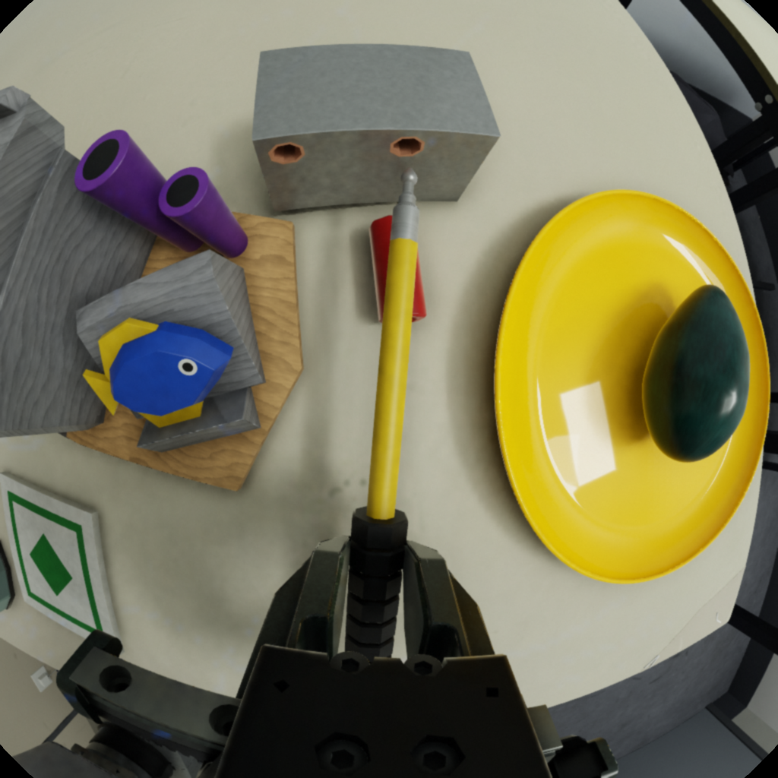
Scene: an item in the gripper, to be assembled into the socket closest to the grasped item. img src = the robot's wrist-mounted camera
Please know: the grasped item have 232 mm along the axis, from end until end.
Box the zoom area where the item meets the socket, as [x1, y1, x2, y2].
[320, 110, 460, 250]
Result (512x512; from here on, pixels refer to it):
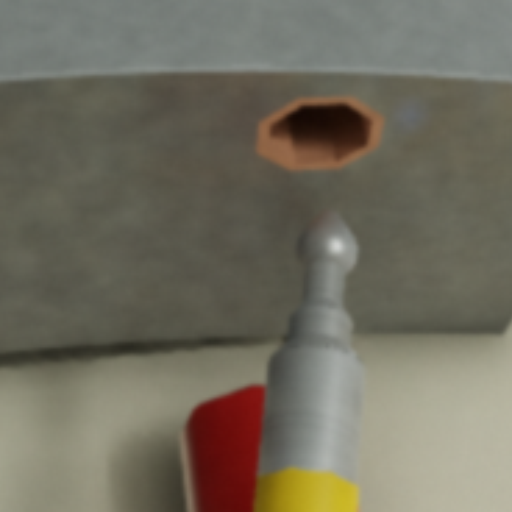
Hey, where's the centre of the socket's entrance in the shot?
[320, 134]
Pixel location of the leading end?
[329, 213]
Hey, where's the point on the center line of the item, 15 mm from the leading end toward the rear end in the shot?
[318, 342]
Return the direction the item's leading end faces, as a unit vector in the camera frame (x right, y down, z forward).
[0.09, -1.00, -0.02]
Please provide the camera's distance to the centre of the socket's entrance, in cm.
13.9 cm
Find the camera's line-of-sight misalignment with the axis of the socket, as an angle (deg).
53
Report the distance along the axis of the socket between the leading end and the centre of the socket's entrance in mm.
8 mm
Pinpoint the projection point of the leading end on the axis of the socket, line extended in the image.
[332, 199]
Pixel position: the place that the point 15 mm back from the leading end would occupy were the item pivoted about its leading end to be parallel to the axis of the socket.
[352, 341]
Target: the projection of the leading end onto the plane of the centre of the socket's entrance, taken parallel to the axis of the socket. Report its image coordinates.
[317, 149]
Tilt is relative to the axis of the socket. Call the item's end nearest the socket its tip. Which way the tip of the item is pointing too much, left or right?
It points too much to the right.
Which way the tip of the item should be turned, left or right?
It should be turned to the left.
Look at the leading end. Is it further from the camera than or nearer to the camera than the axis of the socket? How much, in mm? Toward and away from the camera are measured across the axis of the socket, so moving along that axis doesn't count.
2 mm further
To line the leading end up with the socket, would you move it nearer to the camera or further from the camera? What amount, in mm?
2 mm nearer
